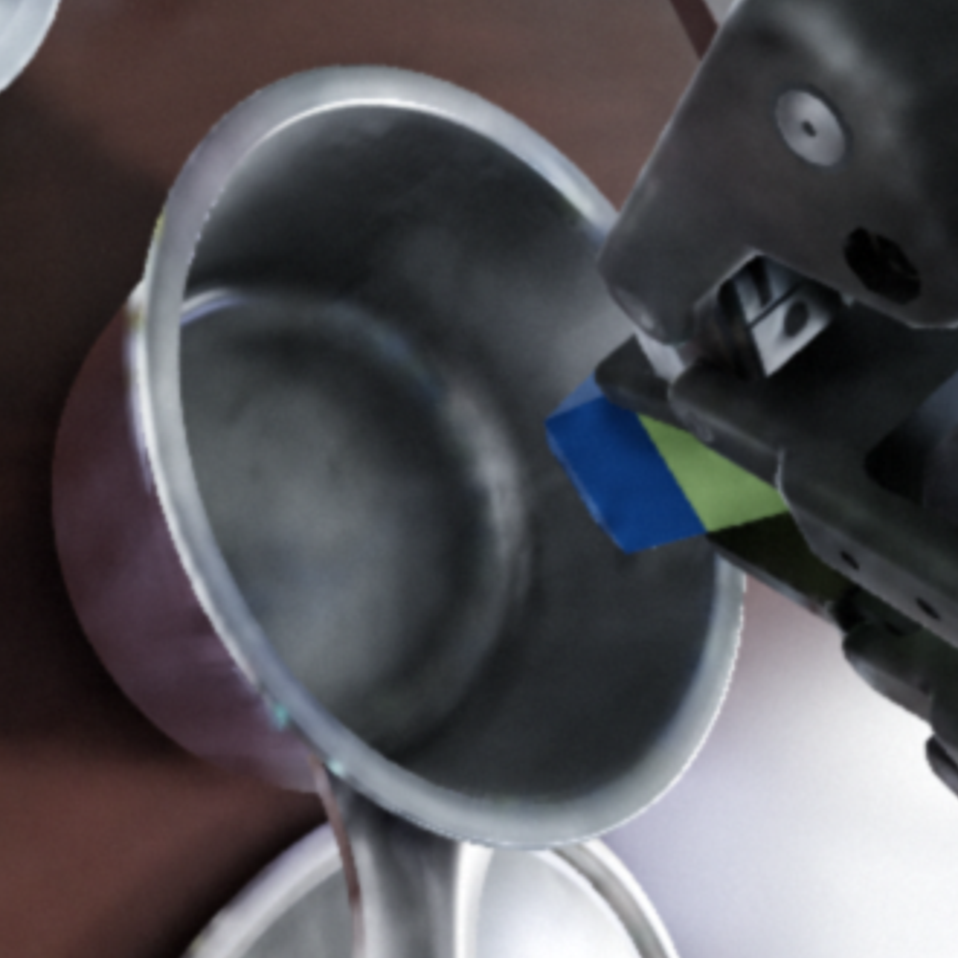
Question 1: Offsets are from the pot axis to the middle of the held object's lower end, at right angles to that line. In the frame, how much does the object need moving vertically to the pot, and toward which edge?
14 mm, toward the top edge
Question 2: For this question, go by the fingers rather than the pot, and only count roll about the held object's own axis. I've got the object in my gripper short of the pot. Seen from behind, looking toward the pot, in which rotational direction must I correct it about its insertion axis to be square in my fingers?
Counter-clockwise
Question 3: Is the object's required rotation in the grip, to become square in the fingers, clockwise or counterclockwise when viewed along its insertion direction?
Counterclockwise
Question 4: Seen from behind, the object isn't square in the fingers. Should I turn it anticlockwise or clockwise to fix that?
anticlockwise
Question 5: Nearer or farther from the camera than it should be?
farther
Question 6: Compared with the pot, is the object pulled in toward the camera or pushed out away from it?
Pushed out
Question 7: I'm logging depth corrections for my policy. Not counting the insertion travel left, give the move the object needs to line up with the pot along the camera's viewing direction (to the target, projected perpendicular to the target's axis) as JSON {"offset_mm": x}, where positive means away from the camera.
{"offset_mm": -18}
